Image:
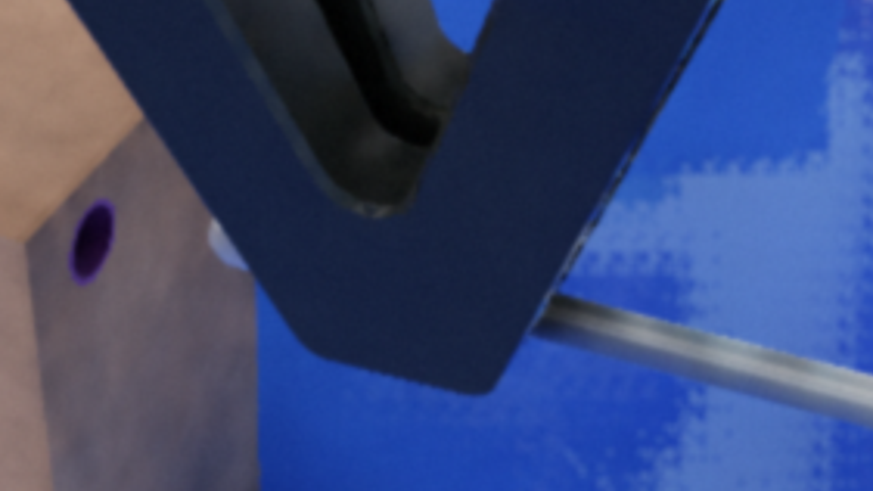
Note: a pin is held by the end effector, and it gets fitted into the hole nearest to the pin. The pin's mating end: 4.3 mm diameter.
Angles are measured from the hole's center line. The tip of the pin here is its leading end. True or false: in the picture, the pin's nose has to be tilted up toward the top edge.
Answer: True
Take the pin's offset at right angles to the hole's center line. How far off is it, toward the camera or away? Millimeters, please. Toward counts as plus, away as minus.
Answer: +3.7 mm
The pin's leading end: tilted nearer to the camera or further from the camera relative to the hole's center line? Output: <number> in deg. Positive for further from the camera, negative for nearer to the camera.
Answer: 3.1
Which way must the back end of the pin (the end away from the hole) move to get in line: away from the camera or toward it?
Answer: Away from the camera
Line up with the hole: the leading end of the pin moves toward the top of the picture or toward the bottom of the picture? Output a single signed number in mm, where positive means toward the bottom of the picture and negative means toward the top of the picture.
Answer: 3.3
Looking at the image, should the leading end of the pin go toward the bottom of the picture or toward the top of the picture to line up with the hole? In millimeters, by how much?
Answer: 3.3 mm down
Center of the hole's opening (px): [93, 241]
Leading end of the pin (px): [216, 227]
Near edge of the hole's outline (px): [76, 237]
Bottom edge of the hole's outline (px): [81, 278]
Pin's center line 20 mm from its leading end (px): [501, 303]
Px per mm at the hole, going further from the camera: 6.4
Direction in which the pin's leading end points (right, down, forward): [-0.95, -0.26, 0.18]
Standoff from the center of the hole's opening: 9.5 mm
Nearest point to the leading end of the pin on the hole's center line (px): [221, 281]
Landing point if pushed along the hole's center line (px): [84, 187]
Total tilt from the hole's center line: 3.7°
